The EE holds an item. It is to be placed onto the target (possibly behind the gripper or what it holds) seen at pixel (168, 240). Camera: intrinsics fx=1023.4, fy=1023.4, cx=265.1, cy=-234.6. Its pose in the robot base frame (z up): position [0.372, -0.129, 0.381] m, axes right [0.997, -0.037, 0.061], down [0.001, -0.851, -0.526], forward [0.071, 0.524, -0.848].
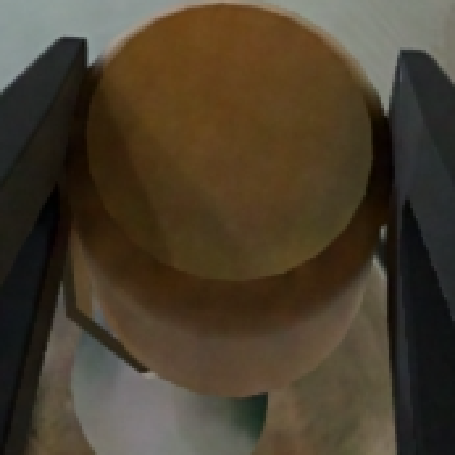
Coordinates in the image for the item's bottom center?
[228, 236]
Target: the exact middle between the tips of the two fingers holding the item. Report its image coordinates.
[237, 89]
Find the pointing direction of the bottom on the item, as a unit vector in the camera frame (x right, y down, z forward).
[-0.09, 0.70, 0.71]
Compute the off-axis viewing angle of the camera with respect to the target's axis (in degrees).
7
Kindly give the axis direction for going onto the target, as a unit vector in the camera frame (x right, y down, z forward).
[-0.06, 0.53, 0.85]
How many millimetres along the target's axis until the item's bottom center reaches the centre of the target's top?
Hard to tell from nearly end-on: probably 0 to 9 mm. A side view would settle it.
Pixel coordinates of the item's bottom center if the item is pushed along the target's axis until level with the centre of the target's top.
[227, 242]
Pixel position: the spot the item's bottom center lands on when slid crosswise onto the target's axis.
[167, 235]
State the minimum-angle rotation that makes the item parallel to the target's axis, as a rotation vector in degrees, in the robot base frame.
[13, -2, 0]
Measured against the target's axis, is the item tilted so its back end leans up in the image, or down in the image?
up
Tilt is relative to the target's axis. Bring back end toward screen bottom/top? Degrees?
Toward screen bottom, 13°
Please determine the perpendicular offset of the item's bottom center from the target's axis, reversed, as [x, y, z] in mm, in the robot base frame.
[-7.4, 0.4, 0.0]
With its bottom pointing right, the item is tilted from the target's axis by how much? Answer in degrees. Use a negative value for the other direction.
-2
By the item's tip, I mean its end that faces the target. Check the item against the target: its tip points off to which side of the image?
Left
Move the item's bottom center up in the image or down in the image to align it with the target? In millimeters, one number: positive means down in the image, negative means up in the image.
-0.1
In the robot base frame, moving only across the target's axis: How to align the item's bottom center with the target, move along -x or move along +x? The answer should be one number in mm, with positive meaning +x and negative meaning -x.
-7.4
